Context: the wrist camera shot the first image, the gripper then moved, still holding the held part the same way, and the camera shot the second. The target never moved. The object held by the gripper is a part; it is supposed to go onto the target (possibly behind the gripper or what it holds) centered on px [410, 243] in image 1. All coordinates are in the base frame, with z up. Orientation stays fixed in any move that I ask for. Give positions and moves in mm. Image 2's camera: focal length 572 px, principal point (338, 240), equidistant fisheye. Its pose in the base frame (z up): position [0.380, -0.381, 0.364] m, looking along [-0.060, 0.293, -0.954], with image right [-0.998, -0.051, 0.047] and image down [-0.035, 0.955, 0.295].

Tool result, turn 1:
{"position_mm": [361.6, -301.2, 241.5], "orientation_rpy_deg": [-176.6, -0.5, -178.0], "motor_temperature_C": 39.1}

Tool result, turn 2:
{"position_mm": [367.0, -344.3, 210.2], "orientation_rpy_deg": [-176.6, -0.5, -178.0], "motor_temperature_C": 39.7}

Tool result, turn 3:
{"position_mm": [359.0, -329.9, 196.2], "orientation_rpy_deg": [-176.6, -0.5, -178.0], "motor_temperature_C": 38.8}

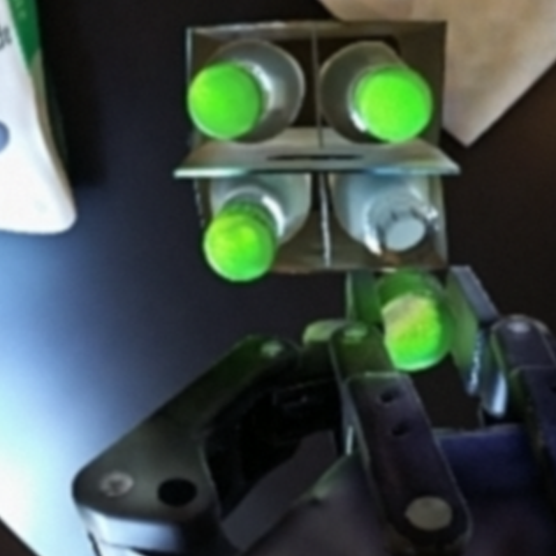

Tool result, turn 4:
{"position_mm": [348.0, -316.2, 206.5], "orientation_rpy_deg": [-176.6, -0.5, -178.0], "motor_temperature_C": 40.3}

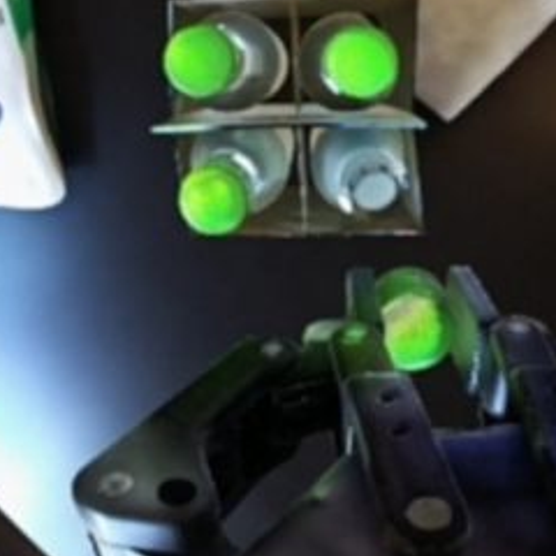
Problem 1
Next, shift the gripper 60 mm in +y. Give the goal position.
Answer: [348.0, -256.2, 206.5]

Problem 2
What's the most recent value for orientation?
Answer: [-176.6, -0.5, -178.0]

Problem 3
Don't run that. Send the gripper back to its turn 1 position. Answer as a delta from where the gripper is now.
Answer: [13.6, 15.0, 35.0]
